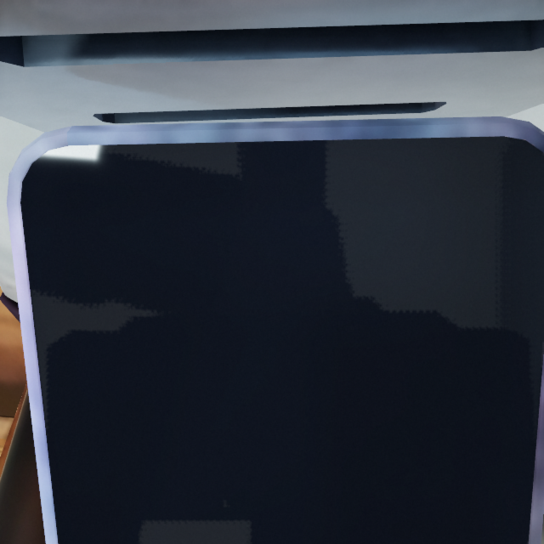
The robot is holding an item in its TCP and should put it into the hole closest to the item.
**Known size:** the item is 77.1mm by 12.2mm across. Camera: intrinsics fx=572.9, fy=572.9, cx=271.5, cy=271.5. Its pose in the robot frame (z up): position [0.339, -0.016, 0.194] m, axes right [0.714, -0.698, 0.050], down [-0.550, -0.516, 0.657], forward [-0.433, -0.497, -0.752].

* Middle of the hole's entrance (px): (283, 44)
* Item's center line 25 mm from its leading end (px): (287, 296)
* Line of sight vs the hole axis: 74.7°
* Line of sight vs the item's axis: 87.2°
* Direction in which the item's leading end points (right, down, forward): [-0.02, -0.98, -0.20]
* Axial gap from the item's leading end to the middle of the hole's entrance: 10.2 mm
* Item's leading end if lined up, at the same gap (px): (286, 121)
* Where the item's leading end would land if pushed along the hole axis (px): (281, 46)
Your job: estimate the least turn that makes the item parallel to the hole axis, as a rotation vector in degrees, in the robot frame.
[-4, 4, 1]
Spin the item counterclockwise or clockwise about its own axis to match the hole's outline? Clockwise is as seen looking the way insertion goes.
Clockwise
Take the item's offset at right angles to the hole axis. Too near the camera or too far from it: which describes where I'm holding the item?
Too far from it.
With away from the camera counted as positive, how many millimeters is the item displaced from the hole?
0.8 mm
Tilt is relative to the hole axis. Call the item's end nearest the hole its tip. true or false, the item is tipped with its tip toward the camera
true
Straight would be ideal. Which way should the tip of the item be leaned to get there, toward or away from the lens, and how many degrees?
Away from the lens, 5.5°
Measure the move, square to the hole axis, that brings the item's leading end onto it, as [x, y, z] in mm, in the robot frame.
[0.5, 0.2, 0.7]
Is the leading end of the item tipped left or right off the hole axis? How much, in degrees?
1.2° right
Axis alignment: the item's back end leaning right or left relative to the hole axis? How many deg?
1.2° left
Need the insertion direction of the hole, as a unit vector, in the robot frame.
[0.57, 0.59, -0.57]
